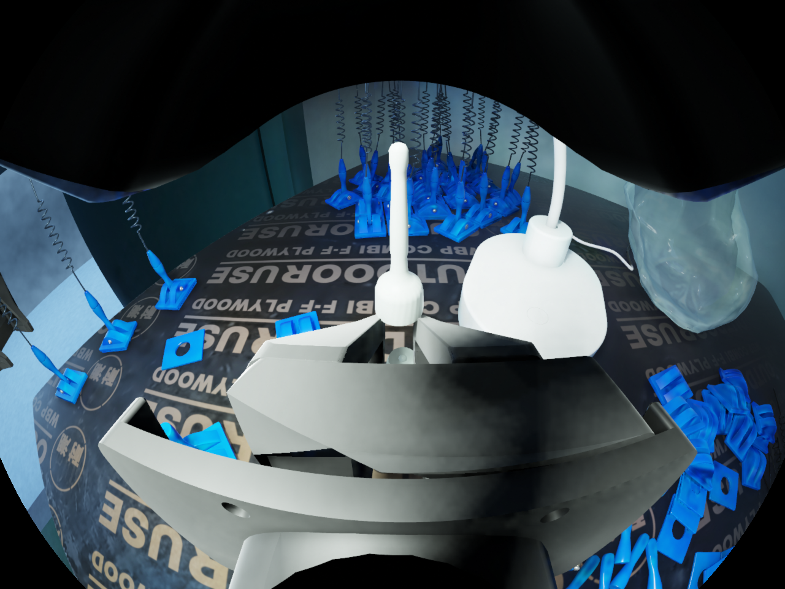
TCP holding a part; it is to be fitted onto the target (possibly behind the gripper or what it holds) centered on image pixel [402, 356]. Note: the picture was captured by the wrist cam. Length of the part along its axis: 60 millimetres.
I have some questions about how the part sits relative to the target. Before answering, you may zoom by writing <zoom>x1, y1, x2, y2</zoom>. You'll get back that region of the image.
<zoom>320, 240, 510, 430</zoom>
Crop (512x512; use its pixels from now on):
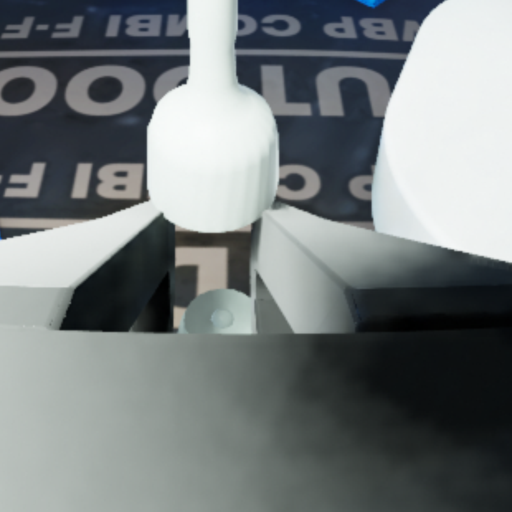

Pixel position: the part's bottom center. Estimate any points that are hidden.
(212, 184)

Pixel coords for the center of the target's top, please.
(222, 313)

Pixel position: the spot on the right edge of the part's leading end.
(277, 185)

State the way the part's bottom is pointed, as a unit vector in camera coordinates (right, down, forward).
[0.01, 0.74, 0.68]

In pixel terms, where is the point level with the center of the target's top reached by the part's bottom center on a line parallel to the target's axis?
(212, 323)

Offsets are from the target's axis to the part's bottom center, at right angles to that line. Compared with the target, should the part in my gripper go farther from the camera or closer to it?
It should go farther from the camera.

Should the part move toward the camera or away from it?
away

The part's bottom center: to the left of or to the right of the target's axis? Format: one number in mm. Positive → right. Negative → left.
-1.7

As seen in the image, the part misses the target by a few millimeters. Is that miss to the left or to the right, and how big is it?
To the left, 1.7 mm

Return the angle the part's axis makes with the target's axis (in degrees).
0°
